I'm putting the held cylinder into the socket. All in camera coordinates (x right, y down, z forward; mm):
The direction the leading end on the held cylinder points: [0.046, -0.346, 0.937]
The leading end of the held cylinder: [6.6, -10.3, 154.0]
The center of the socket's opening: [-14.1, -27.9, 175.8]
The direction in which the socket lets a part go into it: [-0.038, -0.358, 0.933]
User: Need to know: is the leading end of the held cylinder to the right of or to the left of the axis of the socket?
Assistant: right
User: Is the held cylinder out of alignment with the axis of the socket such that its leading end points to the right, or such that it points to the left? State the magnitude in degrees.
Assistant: right, 5°
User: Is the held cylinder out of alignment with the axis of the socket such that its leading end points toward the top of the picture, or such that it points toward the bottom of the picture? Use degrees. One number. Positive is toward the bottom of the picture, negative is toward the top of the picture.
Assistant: 1
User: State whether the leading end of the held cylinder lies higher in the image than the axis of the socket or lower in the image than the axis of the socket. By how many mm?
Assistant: lower, 9 mm
